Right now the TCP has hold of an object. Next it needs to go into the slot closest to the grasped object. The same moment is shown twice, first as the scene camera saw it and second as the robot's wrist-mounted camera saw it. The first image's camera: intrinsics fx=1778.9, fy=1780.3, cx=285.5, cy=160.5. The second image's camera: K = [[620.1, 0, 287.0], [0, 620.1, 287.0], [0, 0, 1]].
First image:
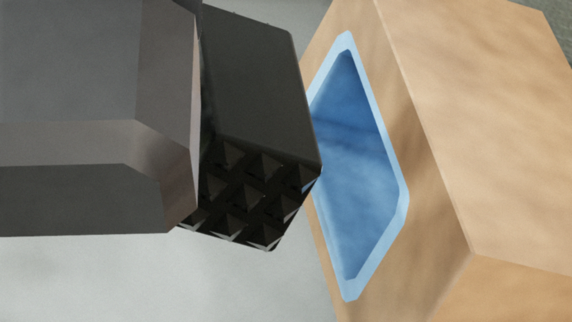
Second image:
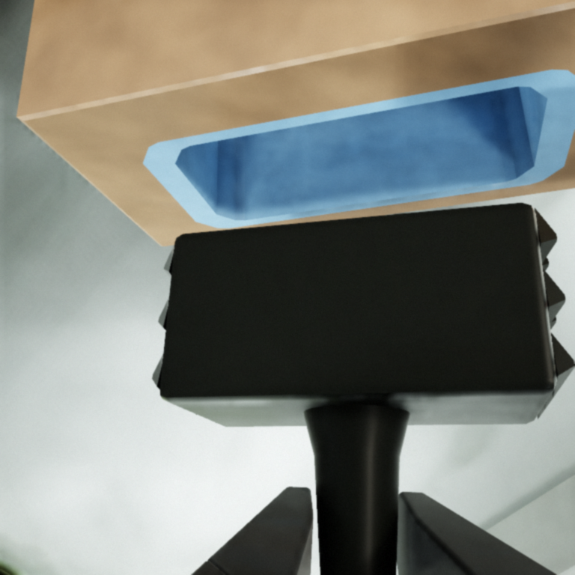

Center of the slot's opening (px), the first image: (346, 161)
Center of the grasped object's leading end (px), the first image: (284, 139)
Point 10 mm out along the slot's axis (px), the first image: (313, 152)
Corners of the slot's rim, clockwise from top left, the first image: (346, 40), (403, 200), (347, 291), (297, 127)
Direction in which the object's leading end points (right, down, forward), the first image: [0.89, 0.27, 0.37]
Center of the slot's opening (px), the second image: (357, 165)
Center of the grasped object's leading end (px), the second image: (354, 251)
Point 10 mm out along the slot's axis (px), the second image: (361, 210)
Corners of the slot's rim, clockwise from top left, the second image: (164, 150), (551, 80), (531, 178), (223, 223)
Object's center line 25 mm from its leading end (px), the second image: (355, 384)
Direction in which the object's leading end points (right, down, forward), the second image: [0.03, -0.93, 0.36]
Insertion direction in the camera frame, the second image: [-0.03, -0.93, 0.36]
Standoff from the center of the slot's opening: 18 mm
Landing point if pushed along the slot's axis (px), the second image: (348, 164)
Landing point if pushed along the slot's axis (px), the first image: (346, 155)
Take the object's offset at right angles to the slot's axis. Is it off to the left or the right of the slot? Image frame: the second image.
left
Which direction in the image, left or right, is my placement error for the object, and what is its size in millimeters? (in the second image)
Left, 2 mm
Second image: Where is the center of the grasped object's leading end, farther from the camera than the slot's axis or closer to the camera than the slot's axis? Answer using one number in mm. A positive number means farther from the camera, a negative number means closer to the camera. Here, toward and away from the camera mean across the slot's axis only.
0
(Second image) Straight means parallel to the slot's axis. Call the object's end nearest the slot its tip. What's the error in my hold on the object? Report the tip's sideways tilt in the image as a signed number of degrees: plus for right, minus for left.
3.1°
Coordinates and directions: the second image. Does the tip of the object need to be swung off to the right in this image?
No.
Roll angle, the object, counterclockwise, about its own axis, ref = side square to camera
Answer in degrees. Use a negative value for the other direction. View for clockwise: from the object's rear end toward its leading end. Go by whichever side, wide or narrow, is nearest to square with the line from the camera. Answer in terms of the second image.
8.7
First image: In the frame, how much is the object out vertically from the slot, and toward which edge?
1 mm, toward the top edge
